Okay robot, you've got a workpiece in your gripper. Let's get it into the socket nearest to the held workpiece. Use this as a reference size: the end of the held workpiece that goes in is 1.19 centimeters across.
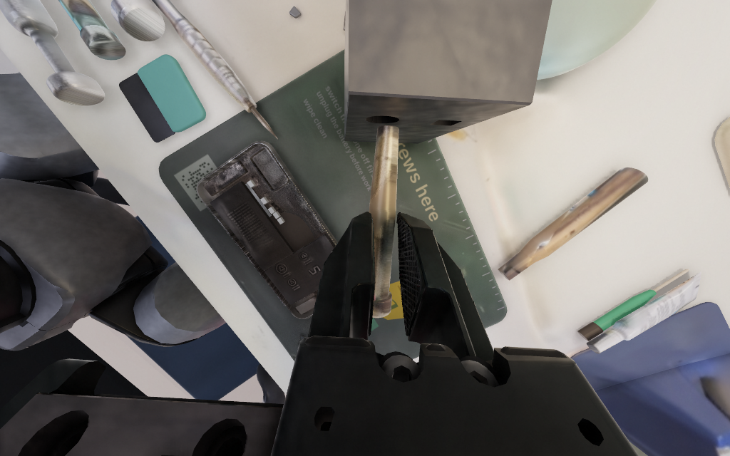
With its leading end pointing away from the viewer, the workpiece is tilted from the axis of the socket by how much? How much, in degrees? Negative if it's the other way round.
0.8
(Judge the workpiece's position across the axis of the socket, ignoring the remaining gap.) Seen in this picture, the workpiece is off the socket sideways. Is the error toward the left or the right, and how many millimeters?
Toward the right, 2.7 mm
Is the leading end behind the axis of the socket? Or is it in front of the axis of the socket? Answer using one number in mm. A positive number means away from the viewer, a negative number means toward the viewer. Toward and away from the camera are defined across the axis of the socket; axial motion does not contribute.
1.6
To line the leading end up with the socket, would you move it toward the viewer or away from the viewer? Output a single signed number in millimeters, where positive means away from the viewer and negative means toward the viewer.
-1.6
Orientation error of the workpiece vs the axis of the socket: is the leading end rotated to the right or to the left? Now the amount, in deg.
1.4° right
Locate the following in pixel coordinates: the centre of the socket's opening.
(382, 119)
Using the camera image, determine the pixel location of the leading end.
(388, 127)
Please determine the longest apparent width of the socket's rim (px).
34
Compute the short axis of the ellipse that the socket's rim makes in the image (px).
8
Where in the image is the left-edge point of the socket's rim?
(365, 119)
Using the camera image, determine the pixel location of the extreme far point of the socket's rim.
(382, 123)
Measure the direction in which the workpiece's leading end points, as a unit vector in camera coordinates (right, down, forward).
[0.05, -0.97, -0.24]
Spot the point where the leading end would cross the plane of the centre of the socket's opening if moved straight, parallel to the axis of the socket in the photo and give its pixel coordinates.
(388, 120)
